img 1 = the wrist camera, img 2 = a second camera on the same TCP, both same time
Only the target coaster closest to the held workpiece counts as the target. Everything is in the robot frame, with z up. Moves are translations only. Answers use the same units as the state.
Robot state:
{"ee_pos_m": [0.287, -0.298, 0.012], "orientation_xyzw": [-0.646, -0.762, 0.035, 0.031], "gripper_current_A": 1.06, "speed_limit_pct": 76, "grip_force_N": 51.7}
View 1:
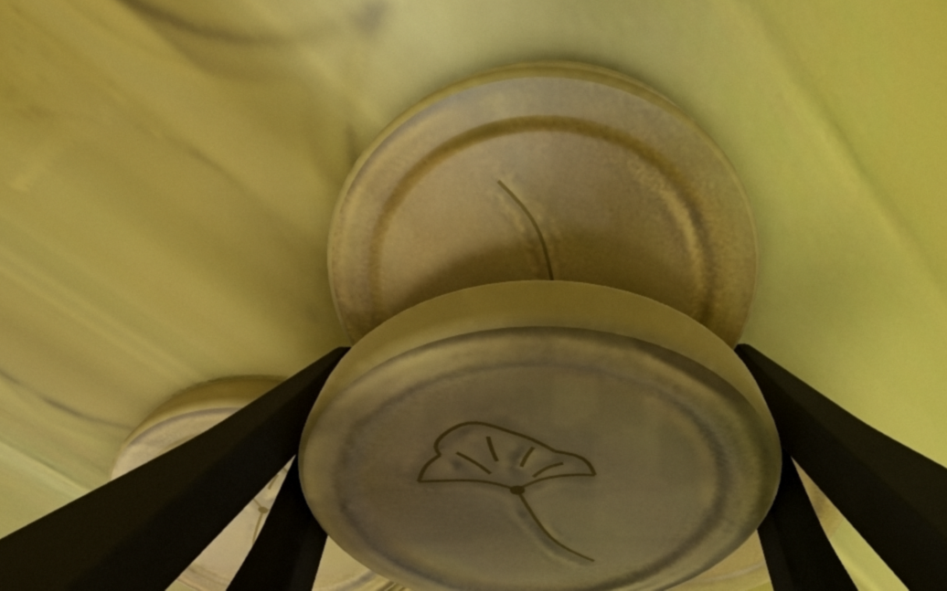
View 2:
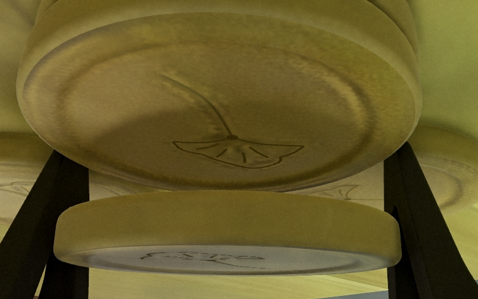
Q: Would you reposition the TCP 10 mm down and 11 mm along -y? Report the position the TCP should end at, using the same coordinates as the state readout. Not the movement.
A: [0.287, -0.309, 0.002]
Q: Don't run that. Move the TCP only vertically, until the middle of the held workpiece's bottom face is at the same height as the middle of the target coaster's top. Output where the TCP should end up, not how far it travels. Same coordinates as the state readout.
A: [0.287, -0.298, 0.000]
